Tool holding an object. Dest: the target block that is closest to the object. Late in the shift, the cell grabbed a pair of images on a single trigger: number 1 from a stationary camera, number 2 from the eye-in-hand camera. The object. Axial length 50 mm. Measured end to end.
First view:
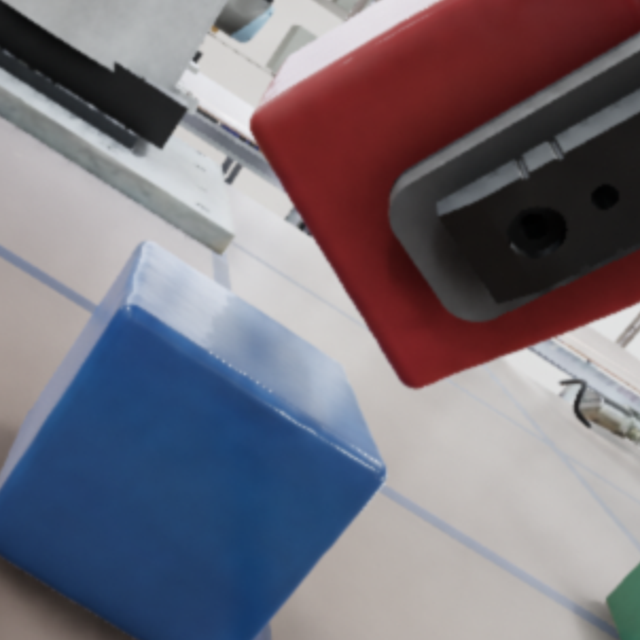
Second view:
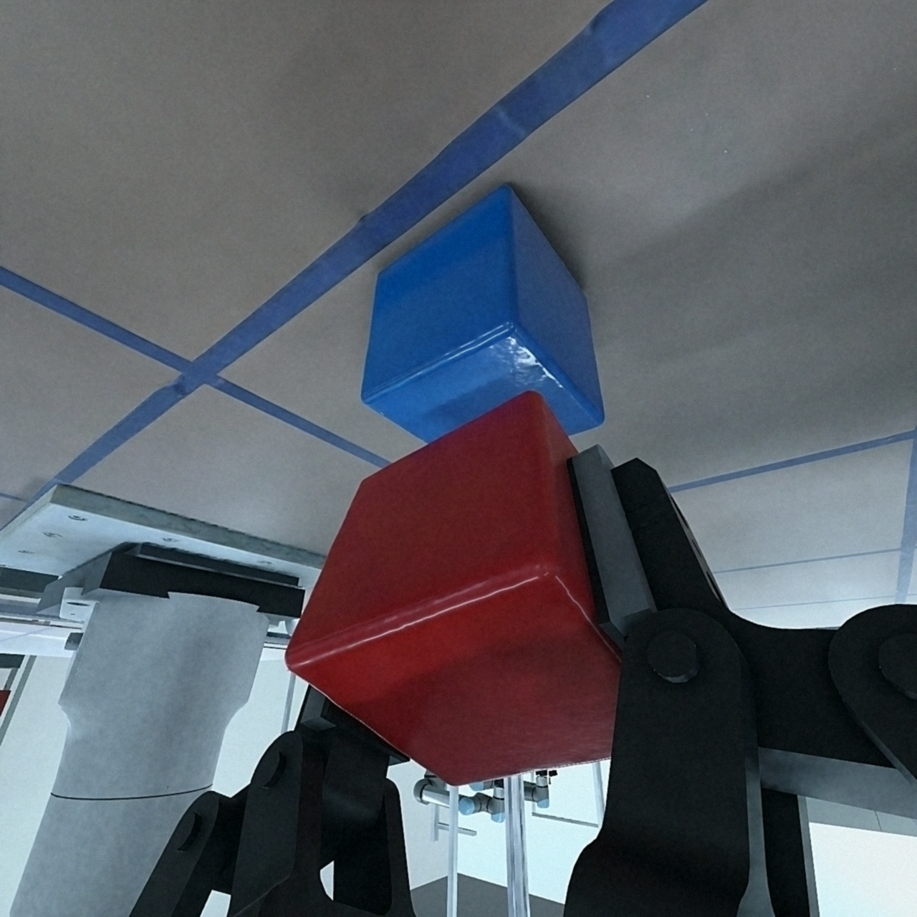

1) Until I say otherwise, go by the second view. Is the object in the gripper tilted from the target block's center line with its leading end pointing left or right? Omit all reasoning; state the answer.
right
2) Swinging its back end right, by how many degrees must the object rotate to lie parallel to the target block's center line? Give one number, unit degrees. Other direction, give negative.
2.8
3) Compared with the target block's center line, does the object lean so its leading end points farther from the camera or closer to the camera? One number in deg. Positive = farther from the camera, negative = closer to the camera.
28.2
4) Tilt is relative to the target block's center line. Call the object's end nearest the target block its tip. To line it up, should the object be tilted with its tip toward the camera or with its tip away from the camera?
Tilt it 28.2° with its tip toward the camera.
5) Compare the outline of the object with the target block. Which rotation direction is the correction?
Counterclockwise
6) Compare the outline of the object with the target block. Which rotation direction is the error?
Clockwise
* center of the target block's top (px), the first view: (253, 336)
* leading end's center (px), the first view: (335, 213)
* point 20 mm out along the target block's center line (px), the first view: (319, 244)
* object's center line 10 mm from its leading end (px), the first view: (390, 185)
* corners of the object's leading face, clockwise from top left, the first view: (278, 63), (403, 277), (406, 399), (239, 122)
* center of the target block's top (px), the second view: (485, 417)
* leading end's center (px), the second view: (496, 506)
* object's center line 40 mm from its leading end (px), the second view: (489, 653)
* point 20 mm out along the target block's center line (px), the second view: (486, 483)
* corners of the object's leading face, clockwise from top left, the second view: (359, 478), (534, 382), (630, 534), (468, 593)
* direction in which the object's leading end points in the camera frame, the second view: [0.10, -0.56, 0.82]
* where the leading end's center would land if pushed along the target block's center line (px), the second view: (494, 417)
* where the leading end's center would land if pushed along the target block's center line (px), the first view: (246, 335)
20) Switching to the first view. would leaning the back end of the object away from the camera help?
yes
